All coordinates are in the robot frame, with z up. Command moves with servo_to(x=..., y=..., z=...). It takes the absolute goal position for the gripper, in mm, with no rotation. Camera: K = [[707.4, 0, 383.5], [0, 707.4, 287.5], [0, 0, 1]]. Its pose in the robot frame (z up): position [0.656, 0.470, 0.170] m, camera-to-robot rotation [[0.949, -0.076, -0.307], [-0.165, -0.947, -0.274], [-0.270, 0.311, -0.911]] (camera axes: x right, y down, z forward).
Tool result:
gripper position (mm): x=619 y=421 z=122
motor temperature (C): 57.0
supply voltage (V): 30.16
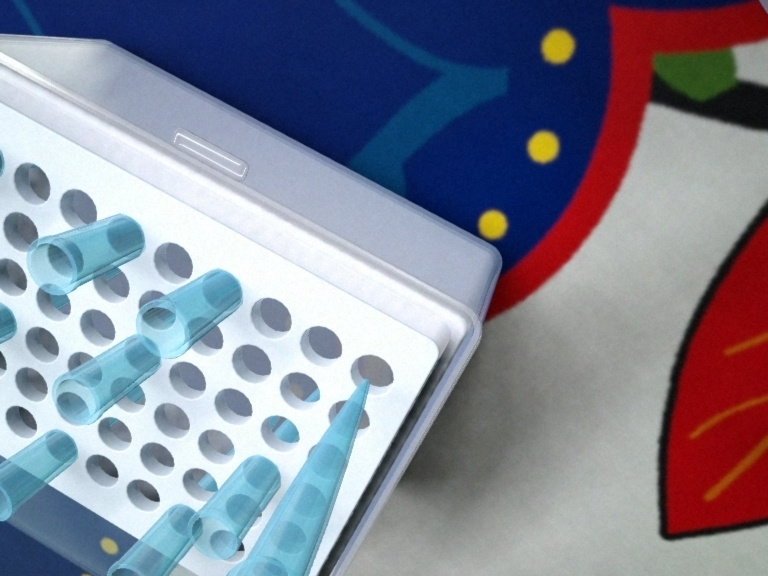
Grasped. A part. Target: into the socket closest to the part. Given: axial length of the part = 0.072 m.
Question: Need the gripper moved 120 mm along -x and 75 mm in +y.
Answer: servo_to(x=499, y=496, z=122)
